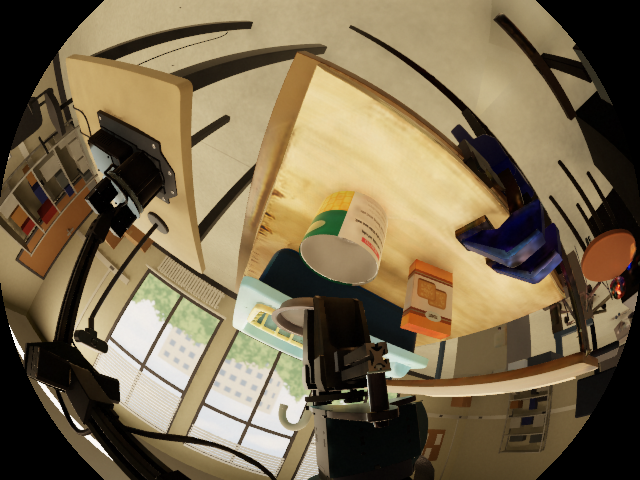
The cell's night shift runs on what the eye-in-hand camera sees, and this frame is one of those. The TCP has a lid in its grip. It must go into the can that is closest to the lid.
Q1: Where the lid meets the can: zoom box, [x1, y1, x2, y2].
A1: [250, 190, 430, 370]
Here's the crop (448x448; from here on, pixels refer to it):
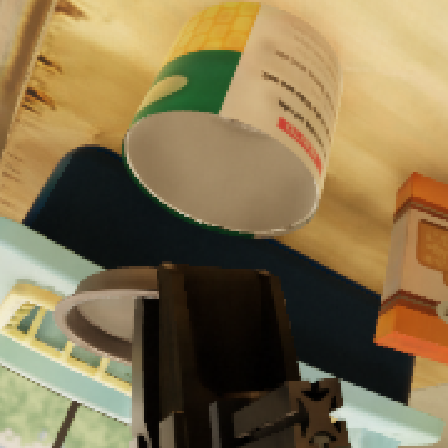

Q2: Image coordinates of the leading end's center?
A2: (173, 313)

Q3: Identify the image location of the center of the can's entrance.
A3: (219, 177)

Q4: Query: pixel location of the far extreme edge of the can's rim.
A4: (203, 221)

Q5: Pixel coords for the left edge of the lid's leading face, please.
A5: (74, 293)

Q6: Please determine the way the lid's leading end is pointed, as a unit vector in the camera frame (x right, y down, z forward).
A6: [0.14, -0.73, 0.67]

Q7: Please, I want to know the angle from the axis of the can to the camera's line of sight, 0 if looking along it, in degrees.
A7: 57

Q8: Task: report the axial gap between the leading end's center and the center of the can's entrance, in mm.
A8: 45.6

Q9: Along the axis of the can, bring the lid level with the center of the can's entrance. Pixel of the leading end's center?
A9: (220, 187)

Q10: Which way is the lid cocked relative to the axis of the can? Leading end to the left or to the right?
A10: Left

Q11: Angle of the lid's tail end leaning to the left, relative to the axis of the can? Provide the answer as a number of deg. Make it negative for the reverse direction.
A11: -11

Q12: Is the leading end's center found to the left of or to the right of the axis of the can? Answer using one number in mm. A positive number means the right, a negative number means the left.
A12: 1.5

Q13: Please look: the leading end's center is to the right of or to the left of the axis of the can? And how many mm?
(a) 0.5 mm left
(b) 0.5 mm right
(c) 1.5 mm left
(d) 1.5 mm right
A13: d

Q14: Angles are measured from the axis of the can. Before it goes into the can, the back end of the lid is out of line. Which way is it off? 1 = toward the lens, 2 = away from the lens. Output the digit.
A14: 1

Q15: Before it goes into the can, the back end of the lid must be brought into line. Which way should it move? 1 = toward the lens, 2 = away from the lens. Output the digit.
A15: 2

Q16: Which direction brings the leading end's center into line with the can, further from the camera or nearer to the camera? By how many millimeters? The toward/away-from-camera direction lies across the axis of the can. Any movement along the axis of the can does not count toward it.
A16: 5.3 mm nearer

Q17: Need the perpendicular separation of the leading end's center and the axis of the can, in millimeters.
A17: 5.5
